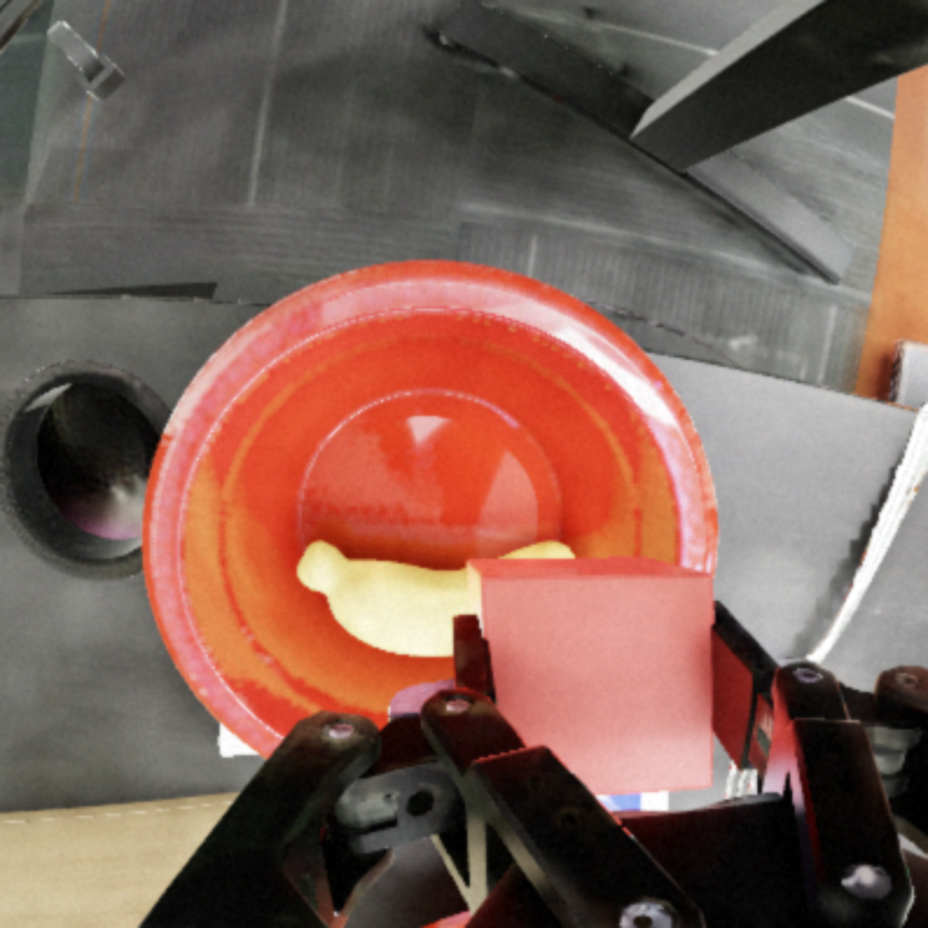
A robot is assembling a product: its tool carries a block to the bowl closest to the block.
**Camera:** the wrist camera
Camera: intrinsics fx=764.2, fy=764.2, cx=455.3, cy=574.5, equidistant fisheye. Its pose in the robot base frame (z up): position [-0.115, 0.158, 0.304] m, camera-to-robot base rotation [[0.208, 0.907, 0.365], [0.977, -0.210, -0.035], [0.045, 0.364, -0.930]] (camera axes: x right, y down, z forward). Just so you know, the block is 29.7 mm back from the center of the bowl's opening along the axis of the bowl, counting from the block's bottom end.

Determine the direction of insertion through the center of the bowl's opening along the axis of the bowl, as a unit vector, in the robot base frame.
[0.00, 0.00, -1.00]

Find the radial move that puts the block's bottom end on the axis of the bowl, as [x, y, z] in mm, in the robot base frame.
[-15.5, -31.3, 0.0]

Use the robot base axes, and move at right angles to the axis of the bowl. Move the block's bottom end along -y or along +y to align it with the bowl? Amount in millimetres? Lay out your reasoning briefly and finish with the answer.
Move right ≈ -31.1 mm, along [-0.01, 1.00, 0.00]
Move to the far side ≈ -15.9 mm, along [1.00, 0.01, 0.00]
y: -31.1 × 1.0 + -15.9 × 0.01 = -31.3 mm
Answer: 31.3 mm -y

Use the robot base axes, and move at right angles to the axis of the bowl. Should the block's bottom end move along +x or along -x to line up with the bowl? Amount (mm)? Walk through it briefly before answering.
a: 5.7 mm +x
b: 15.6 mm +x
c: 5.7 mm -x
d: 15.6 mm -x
Move right ≈ -31.1 mm, along [-0.01, 1.00, 0.00]
Move to the far side ≈ -15.9 mm, along [1.00, 0.01, 0.00]
x: -31.1 × -0.01 + -15.9 × 1.0 = -15.6 mm
Answer: d

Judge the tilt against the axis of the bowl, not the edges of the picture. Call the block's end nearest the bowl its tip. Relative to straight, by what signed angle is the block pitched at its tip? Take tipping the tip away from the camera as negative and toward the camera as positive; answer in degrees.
-15°

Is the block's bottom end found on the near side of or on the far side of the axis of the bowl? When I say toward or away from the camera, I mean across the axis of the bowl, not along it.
Far side

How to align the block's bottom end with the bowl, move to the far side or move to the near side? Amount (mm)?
15.9 mm to the near side

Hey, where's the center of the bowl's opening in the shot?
[431, 576]

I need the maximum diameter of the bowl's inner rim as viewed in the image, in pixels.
494

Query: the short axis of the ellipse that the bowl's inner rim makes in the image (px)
460

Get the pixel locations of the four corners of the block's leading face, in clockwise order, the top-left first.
[467, 558], [655, 556], [650, 726], [469, 733]

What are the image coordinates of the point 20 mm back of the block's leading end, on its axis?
[577, 663]

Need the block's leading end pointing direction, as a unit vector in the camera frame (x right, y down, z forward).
[-0.03, -0.11, 0.99]

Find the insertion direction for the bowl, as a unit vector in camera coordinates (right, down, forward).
[-0.05, -0.36, 0.93]

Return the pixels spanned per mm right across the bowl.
3.4

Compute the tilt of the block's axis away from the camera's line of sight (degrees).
15

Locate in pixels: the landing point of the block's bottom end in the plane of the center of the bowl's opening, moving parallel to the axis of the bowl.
[545, 601]

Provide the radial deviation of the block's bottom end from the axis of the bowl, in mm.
35.0
